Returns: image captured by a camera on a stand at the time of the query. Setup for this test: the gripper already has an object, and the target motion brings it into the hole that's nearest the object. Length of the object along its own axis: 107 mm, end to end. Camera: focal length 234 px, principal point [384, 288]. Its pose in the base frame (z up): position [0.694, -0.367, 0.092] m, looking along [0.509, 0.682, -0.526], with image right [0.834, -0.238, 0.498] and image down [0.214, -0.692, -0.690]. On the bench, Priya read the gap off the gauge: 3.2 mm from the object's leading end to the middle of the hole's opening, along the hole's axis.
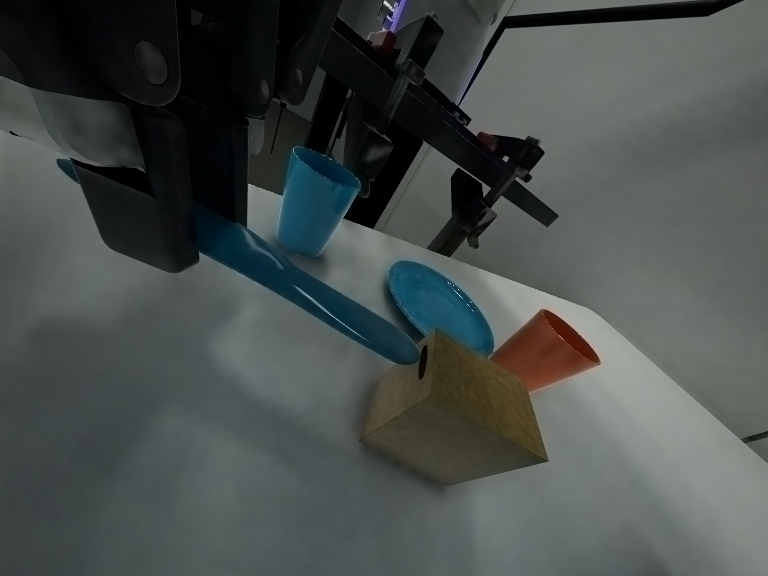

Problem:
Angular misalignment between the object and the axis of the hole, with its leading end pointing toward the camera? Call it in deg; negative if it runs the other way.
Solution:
0.3
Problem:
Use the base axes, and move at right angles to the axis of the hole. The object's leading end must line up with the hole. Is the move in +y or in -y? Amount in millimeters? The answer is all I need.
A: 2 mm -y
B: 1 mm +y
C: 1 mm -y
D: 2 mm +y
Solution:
D
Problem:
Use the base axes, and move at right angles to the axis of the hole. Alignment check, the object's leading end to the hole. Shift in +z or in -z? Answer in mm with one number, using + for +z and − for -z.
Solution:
-2
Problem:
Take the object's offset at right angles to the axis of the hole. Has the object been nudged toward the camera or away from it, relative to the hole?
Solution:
Toward it
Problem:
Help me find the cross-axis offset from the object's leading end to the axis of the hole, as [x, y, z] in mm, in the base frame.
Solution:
[1.0, 1.8, -2.3]
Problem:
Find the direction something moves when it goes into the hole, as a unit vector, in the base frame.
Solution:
[0.88, -0.48, 0.00]
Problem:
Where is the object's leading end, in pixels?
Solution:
[418, 357]
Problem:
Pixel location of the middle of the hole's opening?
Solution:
[423, 361]
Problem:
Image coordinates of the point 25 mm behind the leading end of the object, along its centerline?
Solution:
[350, 317]
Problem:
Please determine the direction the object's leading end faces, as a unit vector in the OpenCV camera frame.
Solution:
[0.84, 0.52, 0.11]
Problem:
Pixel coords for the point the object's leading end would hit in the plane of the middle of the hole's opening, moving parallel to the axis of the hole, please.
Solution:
[427, 362]
